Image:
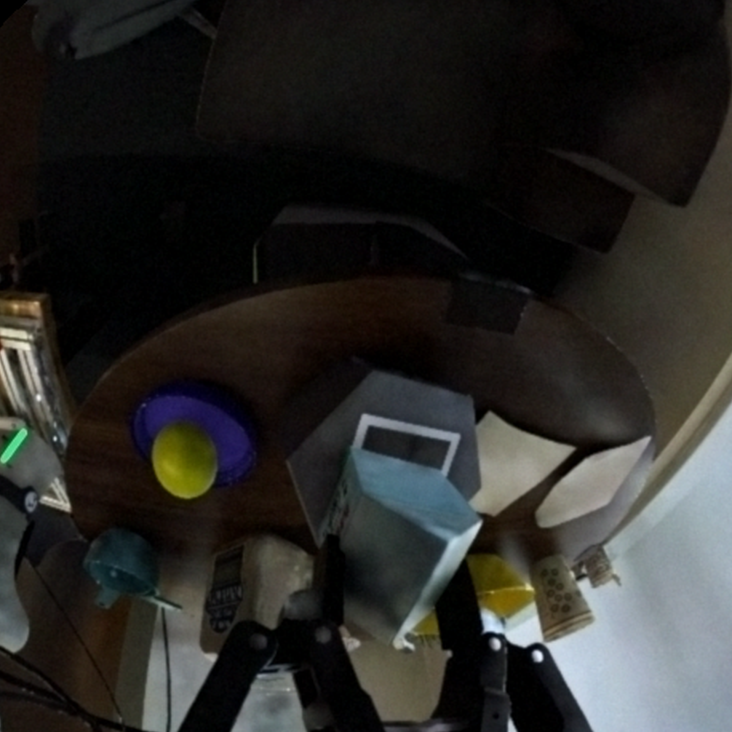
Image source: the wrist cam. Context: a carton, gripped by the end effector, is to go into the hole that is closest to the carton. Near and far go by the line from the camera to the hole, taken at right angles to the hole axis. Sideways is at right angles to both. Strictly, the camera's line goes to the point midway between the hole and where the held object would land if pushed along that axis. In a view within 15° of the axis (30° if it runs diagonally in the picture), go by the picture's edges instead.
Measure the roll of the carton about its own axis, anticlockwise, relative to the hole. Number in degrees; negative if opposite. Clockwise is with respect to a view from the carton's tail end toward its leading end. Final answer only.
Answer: -3
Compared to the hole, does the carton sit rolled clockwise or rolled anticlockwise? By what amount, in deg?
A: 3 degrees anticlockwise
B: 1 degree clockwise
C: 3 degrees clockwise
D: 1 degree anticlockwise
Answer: C
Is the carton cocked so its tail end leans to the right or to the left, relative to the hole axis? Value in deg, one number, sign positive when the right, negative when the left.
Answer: -8
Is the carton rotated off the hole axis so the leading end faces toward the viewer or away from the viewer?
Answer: Away
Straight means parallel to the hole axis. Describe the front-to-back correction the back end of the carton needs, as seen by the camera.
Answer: Leaning away from the camera
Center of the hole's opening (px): [397, 478]
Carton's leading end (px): [379, 501]
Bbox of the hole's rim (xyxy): [340, 424, 451, 522]
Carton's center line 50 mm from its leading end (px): [399, 557]
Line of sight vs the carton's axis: 29 degrees
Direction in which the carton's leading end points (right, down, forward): [-0.17, -0.16, 0.97]
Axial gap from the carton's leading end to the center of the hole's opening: 7.1 mm
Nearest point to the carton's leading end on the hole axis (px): [402, 484]
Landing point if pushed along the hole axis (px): [374, 495]
